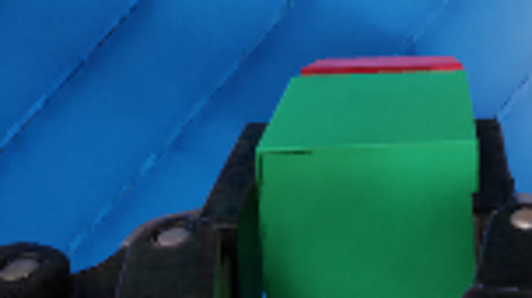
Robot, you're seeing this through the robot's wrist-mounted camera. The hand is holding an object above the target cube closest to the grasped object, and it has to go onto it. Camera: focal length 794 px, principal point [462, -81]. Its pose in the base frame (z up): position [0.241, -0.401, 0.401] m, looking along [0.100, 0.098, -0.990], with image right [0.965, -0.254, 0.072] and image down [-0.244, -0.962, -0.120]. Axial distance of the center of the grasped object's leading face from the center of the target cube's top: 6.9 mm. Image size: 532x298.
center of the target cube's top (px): [383, 149]
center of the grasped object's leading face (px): [382, 154]
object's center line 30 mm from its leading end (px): [373, 232]
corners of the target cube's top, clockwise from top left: [299, 67], [464, 63], [467, 232], [299, 239]
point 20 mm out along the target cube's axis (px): [380, 167]
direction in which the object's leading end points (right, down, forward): [-0.04, -0.14, 0.99]
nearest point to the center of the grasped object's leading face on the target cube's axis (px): [382, 155]
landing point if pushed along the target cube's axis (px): [383, 149]

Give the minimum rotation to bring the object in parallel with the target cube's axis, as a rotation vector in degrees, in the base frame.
[-14, 5, 0]

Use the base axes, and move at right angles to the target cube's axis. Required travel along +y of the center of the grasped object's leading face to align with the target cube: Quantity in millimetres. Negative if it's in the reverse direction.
0

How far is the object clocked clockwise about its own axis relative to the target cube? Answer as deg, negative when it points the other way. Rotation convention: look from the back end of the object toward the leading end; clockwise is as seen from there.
-1

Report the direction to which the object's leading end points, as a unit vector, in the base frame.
[0.09, 0.24, -0.97]

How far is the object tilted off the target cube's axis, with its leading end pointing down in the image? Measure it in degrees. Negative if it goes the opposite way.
-15

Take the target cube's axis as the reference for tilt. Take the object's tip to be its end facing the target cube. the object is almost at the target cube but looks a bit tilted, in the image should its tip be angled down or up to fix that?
its tip should be angled down.

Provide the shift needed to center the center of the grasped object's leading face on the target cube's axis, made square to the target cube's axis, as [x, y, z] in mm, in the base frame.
[-0.1, -0.1, 0.0]

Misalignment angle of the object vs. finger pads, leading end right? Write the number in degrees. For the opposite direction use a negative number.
0
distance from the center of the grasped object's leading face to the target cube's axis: 0 mm
